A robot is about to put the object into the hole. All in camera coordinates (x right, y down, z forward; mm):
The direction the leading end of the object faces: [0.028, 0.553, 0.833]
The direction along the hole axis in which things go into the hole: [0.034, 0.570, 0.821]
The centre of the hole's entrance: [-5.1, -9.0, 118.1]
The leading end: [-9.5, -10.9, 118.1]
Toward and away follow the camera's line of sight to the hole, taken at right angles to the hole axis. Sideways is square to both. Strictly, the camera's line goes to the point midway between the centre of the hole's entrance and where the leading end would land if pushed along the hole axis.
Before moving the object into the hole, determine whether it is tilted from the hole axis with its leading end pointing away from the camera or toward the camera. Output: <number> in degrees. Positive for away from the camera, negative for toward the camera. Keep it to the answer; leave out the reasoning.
1

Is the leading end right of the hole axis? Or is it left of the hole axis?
left

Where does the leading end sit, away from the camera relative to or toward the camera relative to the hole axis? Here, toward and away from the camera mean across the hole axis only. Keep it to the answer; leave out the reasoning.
away
